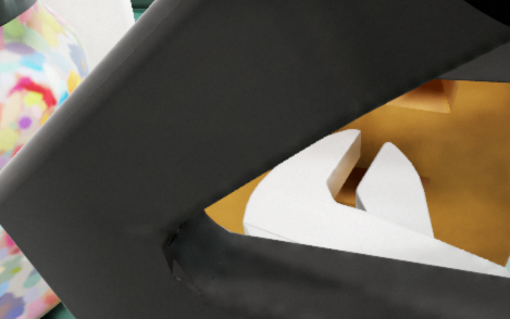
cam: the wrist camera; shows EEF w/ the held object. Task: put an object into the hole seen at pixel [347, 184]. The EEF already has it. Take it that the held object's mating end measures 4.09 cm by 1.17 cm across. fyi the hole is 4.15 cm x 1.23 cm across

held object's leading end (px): (348, 142)
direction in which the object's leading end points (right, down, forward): [0.05, -0.69, 0.72]
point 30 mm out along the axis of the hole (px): (344, 277)
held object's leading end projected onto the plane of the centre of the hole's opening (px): (348, 136)
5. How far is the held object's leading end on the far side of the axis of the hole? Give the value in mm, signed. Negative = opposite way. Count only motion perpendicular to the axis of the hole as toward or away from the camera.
-15
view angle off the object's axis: 48 deg
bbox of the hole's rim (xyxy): [266, 155, 431, 212]
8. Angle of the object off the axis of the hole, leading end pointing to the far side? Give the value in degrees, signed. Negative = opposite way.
-13
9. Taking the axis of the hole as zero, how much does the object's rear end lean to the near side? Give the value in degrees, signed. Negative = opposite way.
-13
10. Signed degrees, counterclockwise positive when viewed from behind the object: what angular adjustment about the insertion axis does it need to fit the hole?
-8
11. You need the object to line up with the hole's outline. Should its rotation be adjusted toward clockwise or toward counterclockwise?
It should be adjusted toward clockwise.
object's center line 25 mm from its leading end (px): (345, 232)
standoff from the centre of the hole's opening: 2 mm
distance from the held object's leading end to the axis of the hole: 15 mm
